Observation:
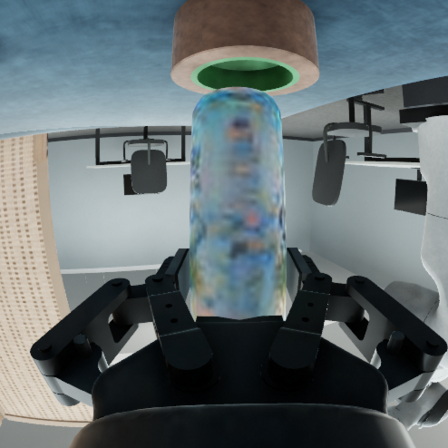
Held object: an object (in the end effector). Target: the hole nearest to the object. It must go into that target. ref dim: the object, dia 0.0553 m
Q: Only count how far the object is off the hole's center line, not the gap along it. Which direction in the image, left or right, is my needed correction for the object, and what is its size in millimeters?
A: Right, 6 mm

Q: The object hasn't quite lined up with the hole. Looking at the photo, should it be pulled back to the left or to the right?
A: It should be pulled back to the right.

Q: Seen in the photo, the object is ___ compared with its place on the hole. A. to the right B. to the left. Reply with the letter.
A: B

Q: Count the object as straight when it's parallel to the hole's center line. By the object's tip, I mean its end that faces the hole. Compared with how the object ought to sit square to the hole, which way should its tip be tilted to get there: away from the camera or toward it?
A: Toward it

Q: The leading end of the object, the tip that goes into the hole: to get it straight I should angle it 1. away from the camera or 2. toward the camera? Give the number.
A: 2
